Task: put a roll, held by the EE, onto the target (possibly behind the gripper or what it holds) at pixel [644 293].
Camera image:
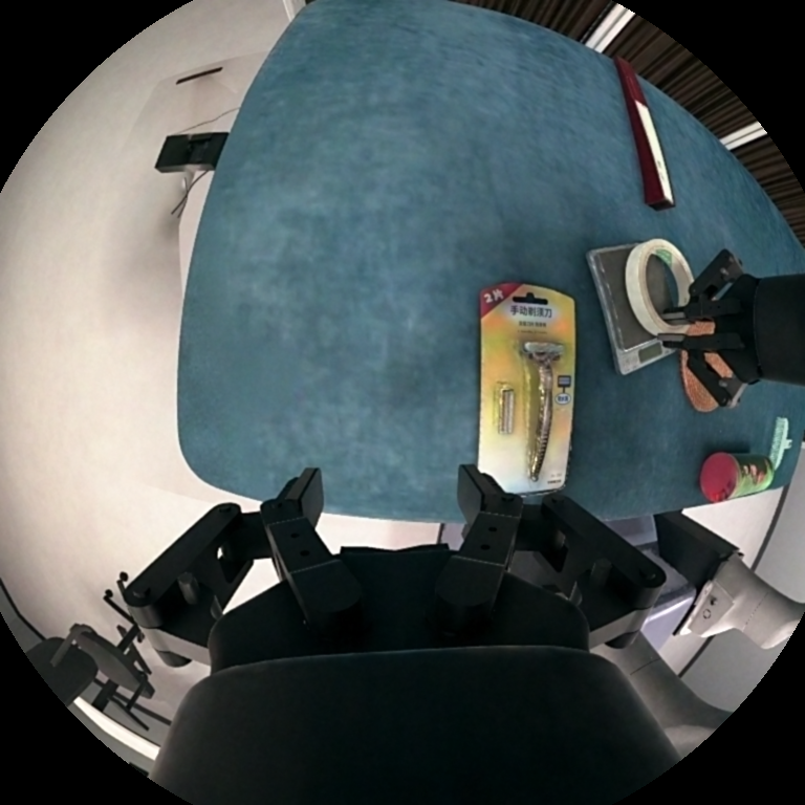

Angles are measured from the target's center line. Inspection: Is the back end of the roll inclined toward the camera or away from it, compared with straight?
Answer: The back end is inclined 3° toward the camera.
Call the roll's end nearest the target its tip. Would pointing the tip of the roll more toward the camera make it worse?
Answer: No
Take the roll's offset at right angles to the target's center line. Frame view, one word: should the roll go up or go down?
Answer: down
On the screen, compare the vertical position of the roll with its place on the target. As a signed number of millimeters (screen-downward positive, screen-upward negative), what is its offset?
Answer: -2 mm
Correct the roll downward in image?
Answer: Yes
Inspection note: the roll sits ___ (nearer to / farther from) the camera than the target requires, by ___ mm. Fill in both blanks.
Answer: Farther from, 19 mm
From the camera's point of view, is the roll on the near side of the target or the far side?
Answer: The far side.
